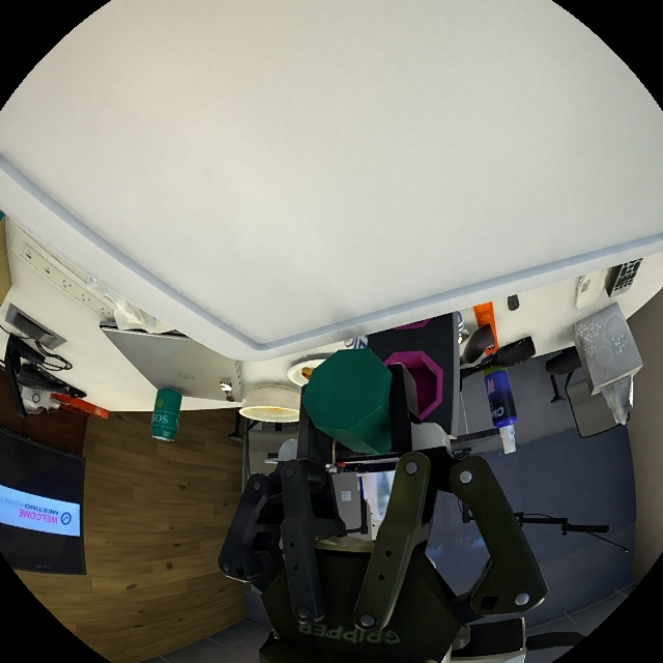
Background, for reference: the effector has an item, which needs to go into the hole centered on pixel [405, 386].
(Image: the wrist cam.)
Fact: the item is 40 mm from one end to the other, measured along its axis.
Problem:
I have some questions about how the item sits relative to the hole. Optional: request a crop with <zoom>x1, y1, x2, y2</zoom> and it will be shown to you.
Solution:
<zoom>280, 290, 490, 500</zoom>
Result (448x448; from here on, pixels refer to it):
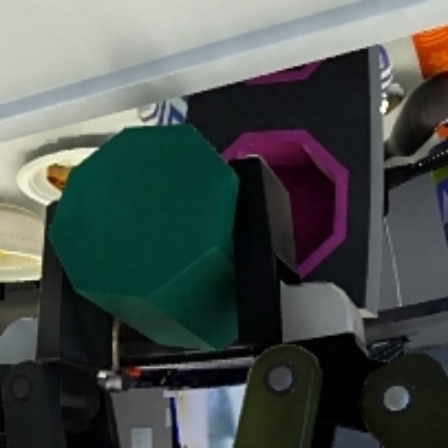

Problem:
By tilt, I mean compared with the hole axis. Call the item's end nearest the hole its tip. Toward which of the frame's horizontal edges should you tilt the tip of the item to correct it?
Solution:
Toward the top edge

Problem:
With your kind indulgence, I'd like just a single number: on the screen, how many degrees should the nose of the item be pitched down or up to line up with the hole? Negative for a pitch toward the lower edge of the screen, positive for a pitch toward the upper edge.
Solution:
+12°

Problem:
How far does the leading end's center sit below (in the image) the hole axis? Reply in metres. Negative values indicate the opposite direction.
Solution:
0.0247

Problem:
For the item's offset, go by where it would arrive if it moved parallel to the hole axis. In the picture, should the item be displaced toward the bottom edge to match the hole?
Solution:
No

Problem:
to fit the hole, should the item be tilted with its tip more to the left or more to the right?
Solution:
right
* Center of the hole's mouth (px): (268, 205)
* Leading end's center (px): (205, 276)
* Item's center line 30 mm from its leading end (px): (155, 225)
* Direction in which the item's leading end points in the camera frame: [0.47, 0.60, 0.65]
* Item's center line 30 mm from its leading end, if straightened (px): (150, 255)
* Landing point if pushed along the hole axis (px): (244, 291)
